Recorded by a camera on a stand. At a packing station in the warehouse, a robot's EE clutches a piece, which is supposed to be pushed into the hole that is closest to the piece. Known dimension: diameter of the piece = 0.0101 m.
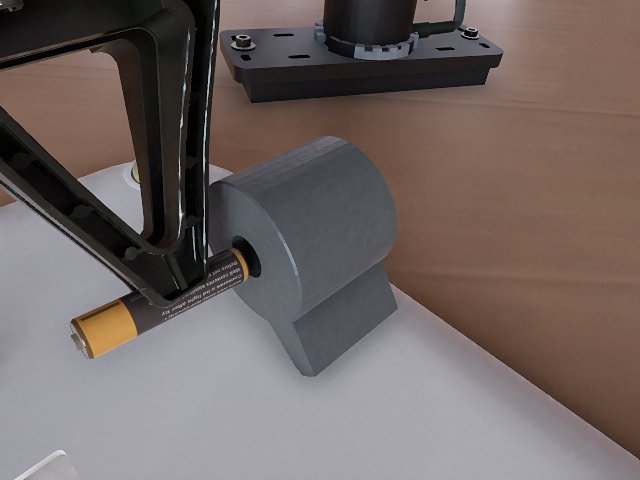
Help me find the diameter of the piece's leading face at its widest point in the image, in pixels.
36 px
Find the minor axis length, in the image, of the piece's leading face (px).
16 px
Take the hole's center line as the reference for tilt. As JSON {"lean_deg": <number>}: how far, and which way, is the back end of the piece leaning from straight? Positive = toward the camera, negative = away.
{"lean_deg": 2.0}
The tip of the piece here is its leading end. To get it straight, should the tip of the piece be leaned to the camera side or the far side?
Lean it 2.0° to the camera side.
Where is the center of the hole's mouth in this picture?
(246, 256)
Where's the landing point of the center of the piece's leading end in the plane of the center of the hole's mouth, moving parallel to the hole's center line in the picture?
(243, 261)
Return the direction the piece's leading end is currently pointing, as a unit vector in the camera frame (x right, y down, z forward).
[0.72, -0.37, 0.58]
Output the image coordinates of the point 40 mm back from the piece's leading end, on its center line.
(95, 332)
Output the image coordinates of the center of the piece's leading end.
(239, 263)
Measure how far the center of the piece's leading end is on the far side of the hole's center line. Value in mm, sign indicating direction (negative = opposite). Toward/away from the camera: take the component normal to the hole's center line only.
3.4
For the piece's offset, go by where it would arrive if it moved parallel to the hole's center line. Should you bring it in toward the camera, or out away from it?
In toward the camera
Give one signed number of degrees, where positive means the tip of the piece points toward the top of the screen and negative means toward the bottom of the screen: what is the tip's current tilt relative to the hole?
-3.4
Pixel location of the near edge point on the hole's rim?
(255, 251)
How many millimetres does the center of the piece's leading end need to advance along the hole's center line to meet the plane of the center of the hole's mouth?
1.1 mm
